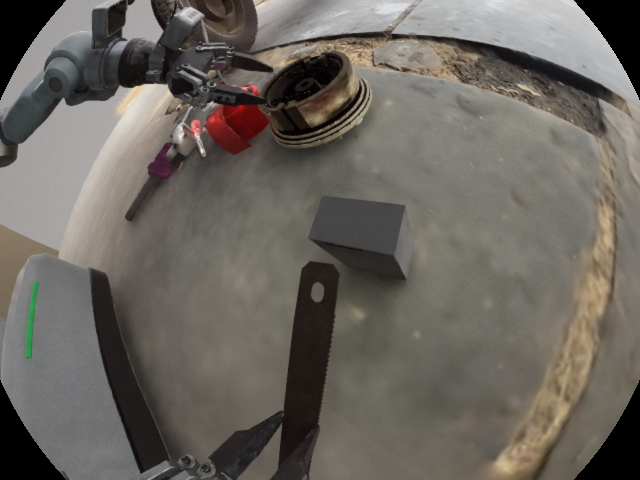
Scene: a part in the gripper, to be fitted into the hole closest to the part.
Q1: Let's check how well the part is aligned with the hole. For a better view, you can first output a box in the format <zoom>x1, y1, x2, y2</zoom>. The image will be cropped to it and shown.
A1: <zoom>150, 160, 400, 410</zoom>
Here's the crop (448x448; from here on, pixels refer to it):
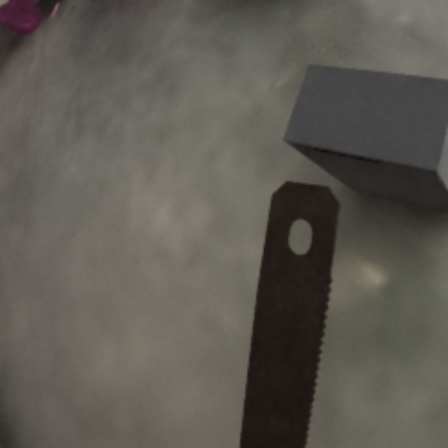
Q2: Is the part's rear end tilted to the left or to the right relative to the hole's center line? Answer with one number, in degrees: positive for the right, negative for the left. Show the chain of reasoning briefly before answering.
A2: Leading end at (307, 183)
50 mm back along its center line: (287, 334)
If it were straight, that would be at (258, 333)
The difference has a component of 27.9 px to the right
At about 3.15 px/mm, that's 27.9 / 3.15 = 8.9 mm
Its rear end leans asin(8.9 / 50) = 10° that way, so its leading end points to the left
Answer: 10
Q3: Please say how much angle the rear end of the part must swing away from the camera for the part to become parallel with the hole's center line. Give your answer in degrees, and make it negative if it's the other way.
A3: -7
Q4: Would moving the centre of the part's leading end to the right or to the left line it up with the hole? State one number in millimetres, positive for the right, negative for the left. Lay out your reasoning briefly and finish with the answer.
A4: Leading end at (307, 183), hole at (344, 155)
Gap along the axis ≈ 13.8 mm
Pushed straight in, it lands at (320, 142)
Its miss has a component of 26.5 px to the left
Scale that way ≈ 3.05 px/mm
Offset = 26.5 / 3.05 = 8.7 mm
Answer: 8.7
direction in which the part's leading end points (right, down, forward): [0.13, -0.99, 0.10]
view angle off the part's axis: 90°
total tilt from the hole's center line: 13°
